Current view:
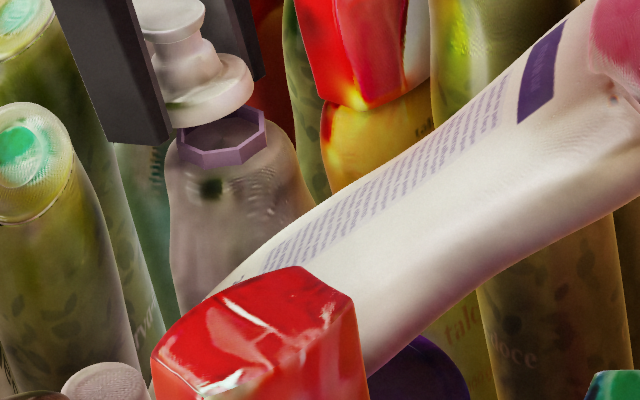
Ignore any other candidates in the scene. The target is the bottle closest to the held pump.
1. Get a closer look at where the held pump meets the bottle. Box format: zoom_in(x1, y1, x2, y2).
zoom_in(110, 0, 360, 250)
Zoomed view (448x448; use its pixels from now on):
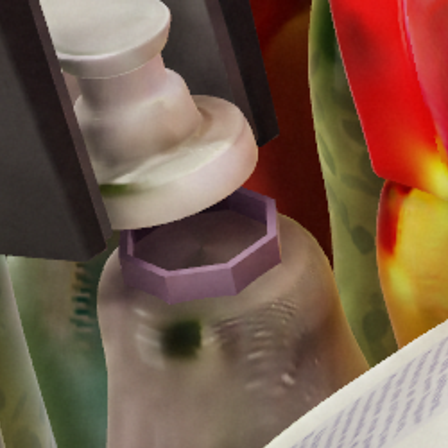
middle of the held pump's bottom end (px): (162, 181)
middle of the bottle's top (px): (196, 228)
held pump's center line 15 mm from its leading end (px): (135, 96)
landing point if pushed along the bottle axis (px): (170, 217)
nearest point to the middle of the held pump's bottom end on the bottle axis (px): (189, 192)
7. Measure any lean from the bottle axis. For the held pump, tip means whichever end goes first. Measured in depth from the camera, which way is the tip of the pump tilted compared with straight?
Toward the camera
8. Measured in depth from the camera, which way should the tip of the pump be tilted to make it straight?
Away from the camera
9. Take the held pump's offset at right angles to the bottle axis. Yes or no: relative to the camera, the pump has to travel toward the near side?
Yes
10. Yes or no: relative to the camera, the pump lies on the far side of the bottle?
Yes
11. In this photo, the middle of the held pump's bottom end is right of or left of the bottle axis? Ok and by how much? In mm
3.7 mm left
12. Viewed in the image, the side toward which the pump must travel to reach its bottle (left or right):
Right
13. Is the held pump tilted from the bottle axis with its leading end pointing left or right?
right
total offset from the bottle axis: 6.0 mm
